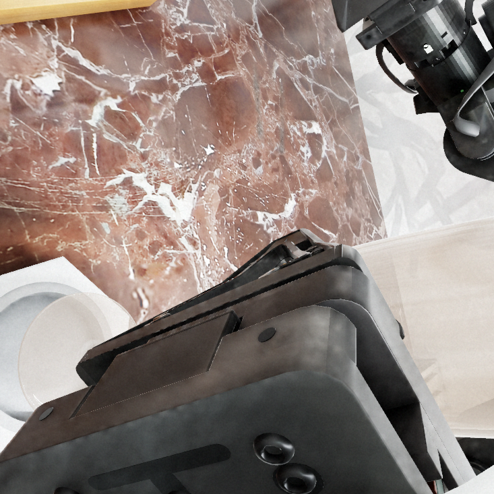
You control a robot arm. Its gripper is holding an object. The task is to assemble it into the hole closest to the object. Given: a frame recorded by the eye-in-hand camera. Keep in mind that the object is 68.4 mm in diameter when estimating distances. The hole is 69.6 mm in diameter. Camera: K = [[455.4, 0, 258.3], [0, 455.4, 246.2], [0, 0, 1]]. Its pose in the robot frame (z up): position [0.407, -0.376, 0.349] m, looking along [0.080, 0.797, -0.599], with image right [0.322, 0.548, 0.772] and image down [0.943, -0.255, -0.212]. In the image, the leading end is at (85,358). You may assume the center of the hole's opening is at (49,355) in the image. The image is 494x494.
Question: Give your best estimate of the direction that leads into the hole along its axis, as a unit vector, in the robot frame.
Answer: [0.00, 0.00, -1.00]

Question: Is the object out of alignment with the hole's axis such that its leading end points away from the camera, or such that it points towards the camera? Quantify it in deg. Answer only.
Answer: away, 1 degree

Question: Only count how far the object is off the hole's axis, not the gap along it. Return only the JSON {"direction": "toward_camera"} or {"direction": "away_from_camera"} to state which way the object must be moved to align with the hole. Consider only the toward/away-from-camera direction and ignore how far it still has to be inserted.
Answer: {"direction": "toward_camera"}

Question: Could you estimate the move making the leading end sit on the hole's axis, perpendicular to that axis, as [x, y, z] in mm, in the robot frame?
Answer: [-5.8, -4.1, 0.0]

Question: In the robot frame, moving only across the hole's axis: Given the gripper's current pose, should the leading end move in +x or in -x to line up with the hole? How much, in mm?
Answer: -x, 5.8 mm

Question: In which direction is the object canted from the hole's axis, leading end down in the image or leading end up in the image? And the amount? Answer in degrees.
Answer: up, 1 degree

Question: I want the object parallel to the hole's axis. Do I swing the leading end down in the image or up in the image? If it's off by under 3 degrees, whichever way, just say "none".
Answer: none

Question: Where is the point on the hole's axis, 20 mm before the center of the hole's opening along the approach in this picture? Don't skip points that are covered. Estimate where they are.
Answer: (68,352)

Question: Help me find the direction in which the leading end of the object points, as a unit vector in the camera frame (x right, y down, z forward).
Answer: [-0.76, 0.20, 0.62]

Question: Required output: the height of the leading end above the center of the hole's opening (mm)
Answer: 26.6 mm

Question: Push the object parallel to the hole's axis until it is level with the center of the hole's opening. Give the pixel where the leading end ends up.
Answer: (59,361)

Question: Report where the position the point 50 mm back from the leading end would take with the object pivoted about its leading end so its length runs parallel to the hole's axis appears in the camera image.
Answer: (145,351)
